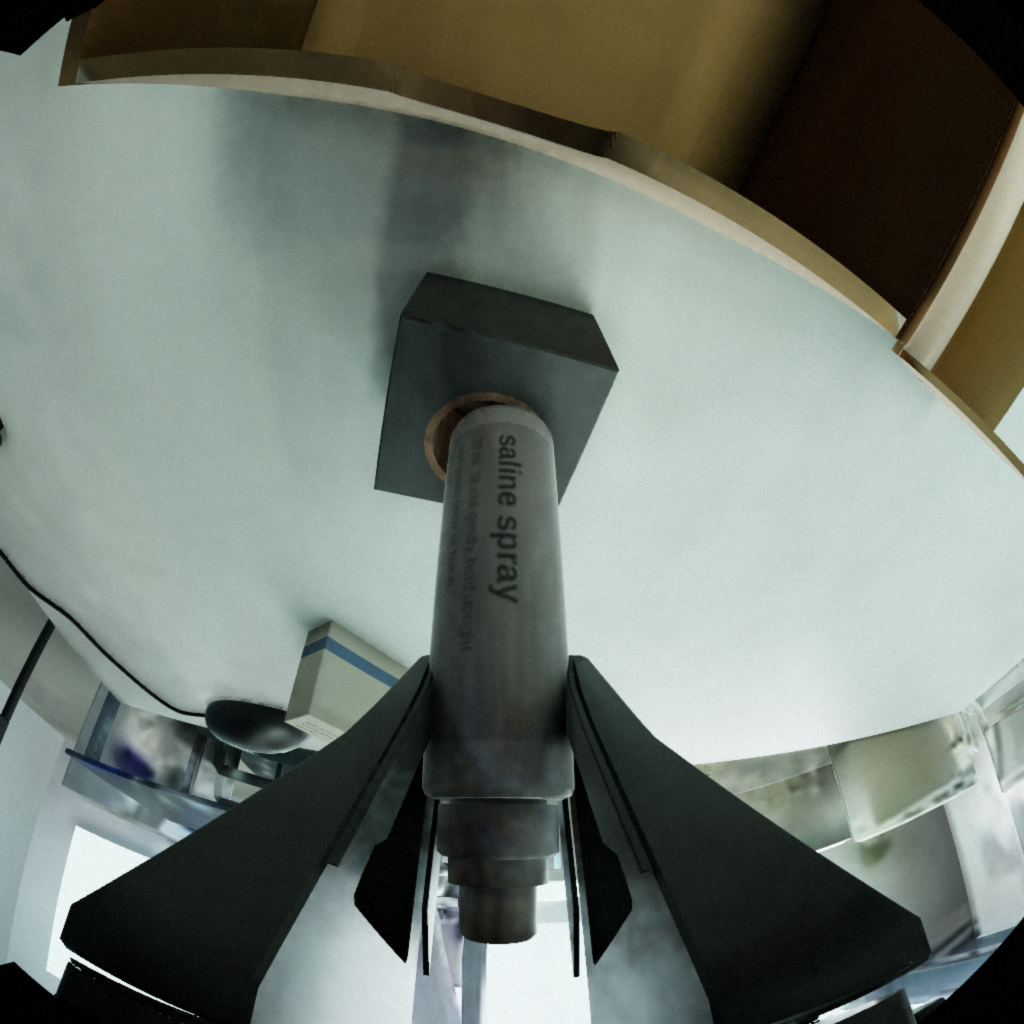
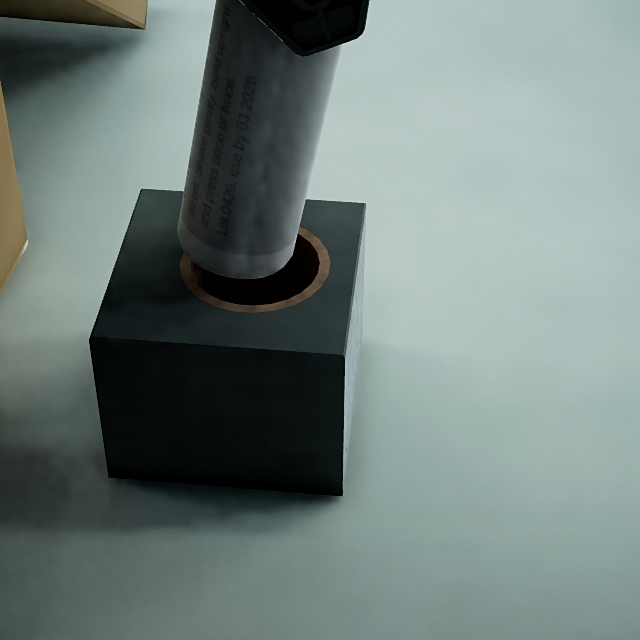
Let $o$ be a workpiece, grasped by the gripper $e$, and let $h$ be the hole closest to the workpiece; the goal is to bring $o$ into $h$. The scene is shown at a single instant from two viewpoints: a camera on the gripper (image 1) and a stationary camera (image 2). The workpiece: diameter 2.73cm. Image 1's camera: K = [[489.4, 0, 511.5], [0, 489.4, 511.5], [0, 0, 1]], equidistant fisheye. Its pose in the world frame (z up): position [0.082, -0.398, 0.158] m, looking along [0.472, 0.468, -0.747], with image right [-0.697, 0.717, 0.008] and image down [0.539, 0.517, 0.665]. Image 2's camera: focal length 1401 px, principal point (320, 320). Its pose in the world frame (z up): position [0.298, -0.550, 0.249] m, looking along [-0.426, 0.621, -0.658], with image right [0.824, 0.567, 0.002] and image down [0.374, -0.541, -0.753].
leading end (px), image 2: (234, 246)
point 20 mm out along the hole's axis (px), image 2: (252, 193)
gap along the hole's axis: 2 mm
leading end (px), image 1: (501, 439)
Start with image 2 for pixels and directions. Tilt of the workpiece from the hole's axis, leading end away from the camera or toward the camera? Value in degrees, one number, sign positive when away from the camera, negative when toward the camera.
-0.9
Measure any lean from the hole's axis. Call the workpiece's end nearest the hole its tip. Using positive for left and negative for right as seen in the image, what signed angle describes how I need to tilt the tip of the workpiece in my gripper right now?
-11.3°
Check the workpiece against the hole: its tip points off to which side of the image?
Left
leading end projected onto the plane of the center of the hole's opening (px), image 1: (501, 434)
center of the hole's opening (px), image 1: (486, 447)
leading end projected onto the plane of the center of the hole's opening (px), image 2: (234, 253)
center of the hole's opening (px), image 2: (255, 263)
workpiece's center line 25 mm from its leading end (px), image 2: (252, 157)
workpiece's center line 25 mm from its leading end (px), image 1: (500, 513)
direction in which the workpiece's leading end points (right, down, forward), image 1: [0.00, -0.80, 0.60]
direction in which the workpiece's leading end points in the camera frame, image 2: [-0.20, 0.76, 0.62]
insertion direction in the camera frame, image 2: [0.00, 0.75, 0.66]
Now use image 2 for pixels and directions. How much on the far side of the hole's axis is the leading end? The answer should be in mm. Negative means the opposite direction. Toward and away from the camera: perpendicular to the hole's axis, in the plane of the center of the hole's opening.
4
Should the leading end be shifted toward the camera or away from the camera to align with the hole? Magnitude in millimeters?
toward, 4 mm
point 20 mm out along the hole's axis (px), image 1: (483, 493)
